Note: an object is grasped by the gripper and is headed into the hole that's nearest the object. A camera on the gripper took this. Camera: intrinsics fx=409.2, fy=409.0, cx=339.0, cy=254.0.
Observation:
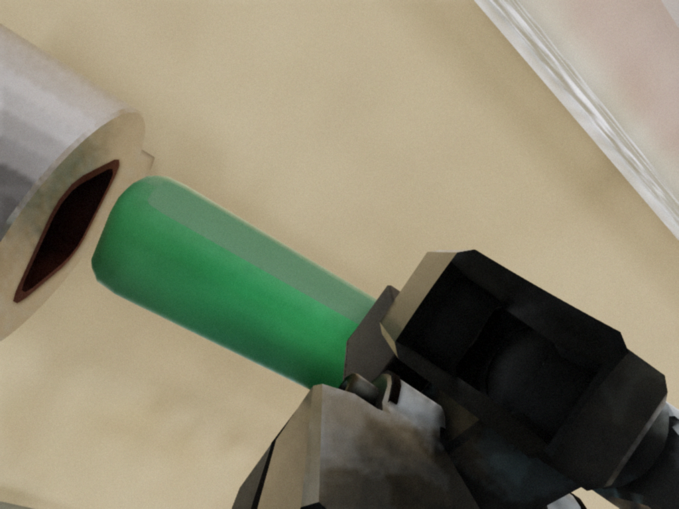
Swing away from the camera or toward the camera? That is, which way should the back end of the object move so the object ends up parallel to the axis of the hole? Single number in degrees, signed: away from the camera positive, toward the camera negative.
1
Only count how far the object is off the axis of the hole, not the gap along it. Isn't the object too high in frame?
Yes
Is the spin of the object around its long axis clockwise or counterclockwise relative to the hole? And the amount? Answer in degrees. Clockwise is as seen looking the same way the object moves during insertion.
counterclockwise, 14°
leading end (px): (112, 218)
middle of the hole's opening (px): (70, 227)
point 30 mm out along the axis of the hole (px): (206, 298)
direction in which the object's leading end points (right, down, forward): [-0.82, -0.50, -0.28]
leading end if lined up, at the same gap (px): (96, 241)
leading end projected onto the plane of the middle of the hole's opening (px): (86, 204)
